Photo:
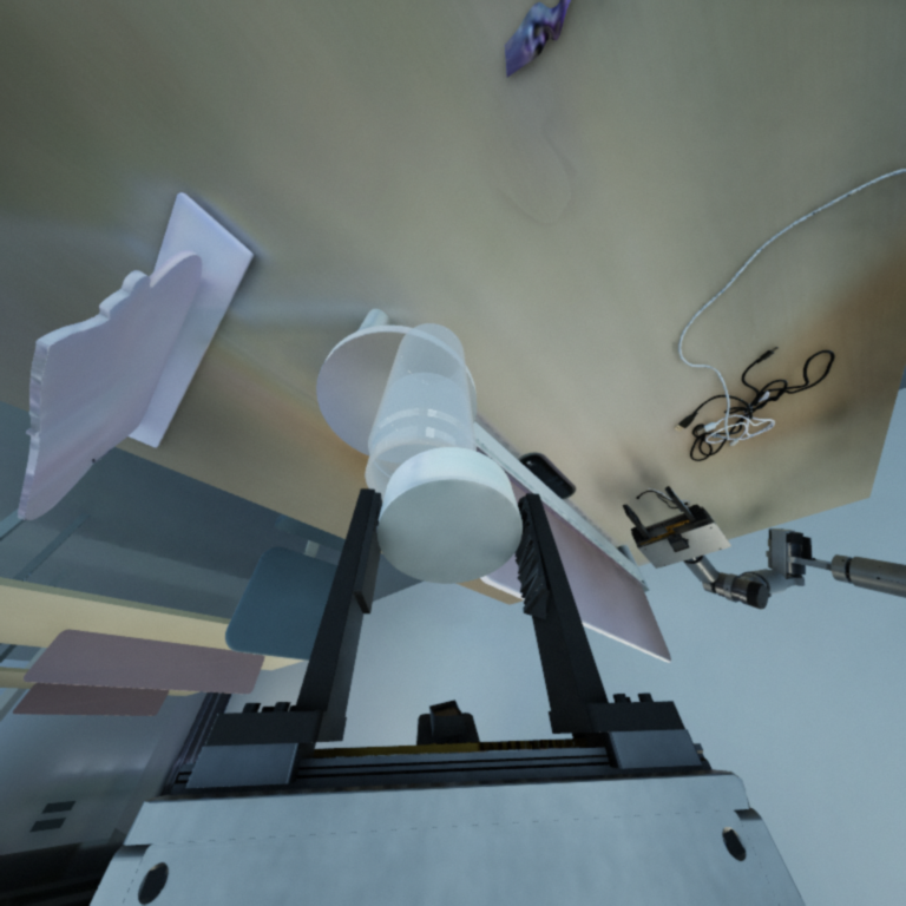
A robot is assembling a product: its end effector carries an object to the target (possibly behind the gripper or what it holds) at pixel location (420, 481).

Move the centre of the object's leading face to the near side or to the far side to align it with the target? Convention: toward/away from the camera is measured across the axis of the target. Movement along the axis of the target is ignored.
Far side

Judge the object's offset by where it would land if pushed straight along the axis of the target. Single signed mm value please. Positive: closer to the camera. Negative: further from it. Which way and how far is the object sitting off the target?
4.1

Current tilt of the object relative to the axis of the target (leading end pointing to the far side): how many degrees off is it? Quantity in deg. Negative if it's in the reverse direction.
15

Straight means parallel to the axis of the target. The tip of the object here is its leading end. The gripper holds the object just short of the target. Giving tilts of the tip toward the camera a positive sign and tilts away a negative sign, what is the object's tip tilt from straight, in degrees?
-15°
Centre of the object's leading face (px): [449, 501]
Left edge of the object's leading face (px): [385, 500]
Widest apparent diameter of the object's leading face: 127 px
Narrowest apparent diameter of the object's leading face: 98 px
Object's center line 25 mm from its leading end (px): [450, 536]
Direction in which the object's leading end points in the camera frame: [-0.04, -0.50, 0.86]
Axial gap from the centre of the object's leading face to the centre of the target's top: 17.2 mm
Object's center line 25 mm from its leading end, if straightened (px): [450, 544]
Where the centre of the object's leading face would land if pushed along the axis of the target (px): [448, 477]
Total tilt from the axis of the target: 15°
